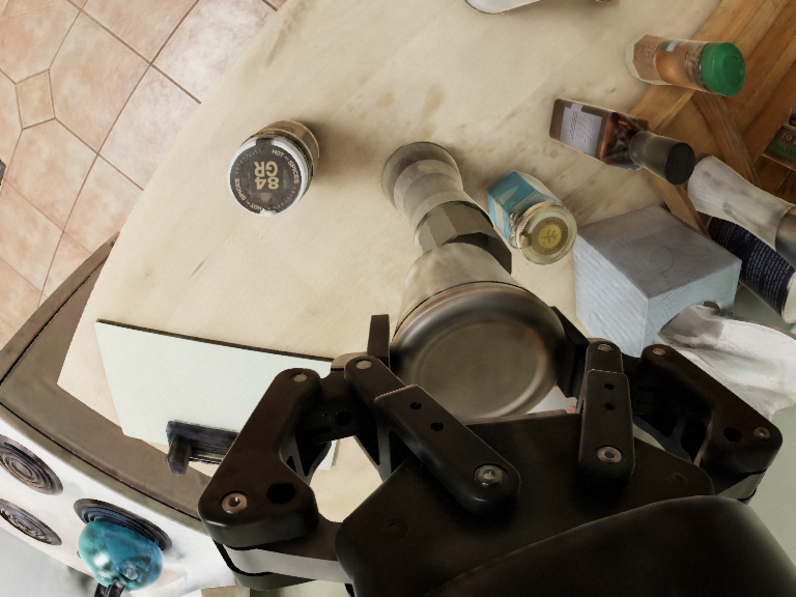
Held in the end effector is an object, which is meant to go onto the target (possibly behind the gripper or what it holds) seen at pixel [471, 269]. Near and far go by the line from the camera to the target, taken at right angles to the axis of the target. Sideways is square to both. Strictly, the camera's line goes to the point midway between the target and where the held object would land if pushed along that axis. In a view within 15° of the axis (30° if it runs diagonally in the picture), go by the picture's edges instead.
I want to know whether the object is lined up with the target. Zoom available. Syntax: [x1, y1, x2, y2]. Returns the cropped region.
[310, 150, 590, 430]
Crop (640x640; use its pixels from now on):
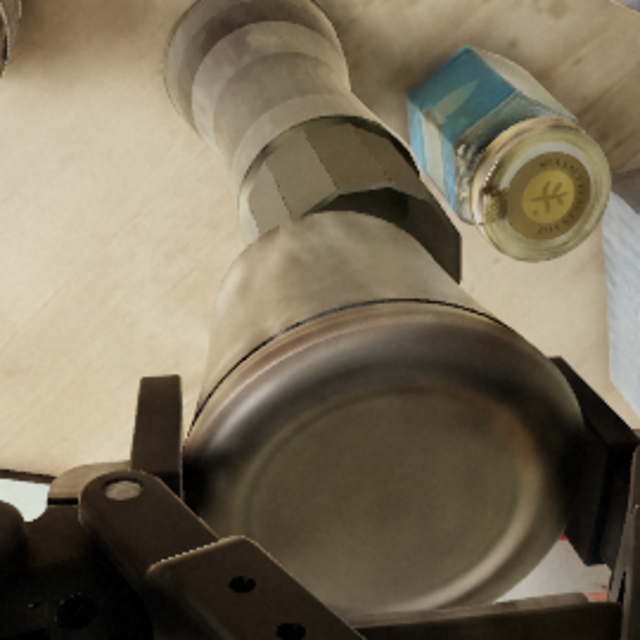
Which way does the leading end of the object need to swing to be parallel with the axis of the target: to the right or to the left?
Left
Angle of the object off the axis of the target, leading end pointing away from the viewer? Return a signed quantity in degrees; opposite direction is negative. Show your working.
Leading end at [329, 319]
50 mm back along its center line: [377, 467]
If it were straight, that would be at [395, 477]
The difference has a component of 16.2 px toward the viewer
At about 4.5 px/mm, that's 16.2 / 4.5 = 3.6 mm
Its tail end leans asin(3.6 / 50) = 4° that way, so its leading end points away from the viewer
Answer: +4
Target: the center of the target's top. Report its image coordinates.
[369, 273]
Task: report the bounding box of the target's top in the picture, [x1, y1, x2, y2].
[272, 180, 462, 358]
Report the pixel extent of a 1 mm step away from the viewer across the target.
4.0
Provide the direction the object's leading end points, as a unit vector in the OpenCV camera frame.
[-0.04, -0.49, 0.87]
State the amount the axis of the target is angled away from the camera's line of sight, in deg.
32°
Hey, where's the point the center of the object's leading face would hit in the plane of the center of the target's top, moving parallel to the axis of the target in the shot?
[319, 294]
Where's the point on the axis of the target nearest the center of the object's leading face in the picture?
[383, 297]
